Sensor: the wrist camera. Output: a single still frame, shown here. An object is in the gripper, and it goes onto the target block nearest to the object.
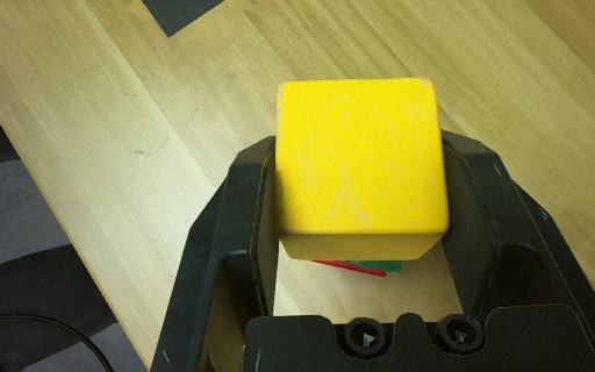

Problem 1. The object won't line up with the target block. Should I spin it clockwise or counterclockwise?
Spin it 13° clockwise.
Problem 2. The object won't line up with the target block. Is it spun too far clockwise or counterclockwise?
It's spun 13° too far counterclockwise.
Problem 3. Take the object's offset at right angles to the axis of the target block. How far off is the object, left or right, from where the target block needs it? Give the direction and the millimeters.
5 mm left
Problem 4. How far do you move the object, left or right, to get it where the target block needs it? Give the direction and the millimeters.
5 mm right
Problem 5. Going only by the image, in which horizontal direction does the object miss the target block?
Leftward
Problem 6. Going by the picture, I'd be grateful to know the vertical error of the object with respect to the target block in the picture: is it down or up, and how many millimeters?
Up, 1 mm
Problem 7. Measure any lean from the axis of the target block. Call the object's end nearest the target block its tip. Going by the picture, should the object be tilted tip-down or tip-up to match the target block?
tip-up
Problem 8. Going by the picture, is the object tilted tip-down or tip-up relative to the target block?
tip-down
